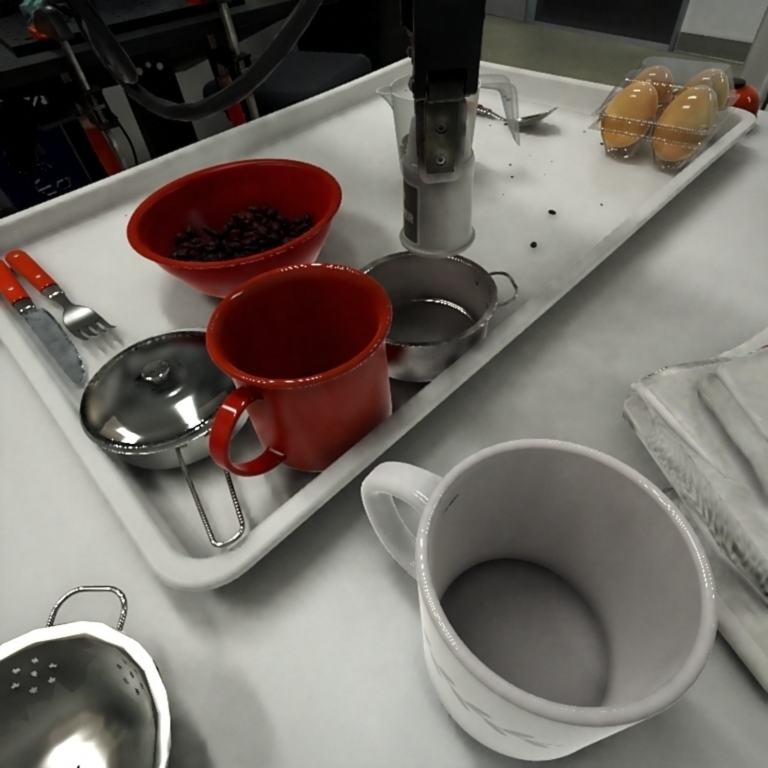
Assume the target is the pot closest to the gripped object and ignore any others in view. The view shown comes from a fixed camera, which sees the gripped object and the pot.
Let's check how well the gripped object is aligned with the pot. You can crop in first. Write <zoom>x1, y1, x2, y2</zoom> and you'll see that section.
<zoom>330, 150, 610, 430</zoom>
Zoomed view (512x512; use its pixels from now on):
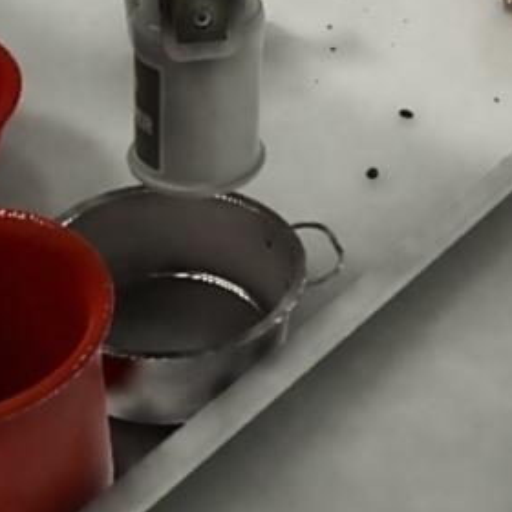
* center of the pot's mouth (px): (162, 261)
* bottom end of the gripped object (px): (195, 159)
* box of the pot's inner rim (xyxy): [33, 188, 295, 350]
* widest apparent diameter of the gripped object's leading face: 138 px
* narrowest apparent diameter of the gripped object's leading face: 75 px
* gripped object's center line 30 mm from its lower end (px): (197, 74)
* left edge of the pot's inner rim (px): (33, 265)
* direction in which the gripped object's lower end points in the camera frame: [0.07, 0.66, 0.75]
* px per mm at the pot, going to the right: 2.9
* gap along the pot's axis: 28.3 mm
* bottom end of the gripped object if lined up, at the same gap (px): (160, 191)
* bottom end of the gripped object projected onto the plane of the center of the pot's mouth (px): (195, 229)
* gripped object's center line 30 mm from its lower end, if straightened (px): (196, 74)
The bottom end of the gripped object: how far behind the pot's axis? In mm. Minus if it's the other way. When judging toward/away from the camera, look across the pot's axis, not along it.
18.1
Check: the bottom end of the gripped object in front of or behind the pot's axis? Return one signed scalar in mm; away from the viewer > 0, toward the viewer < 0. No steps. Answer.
18.1
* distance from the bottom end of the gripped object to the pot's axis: 21.6 mm
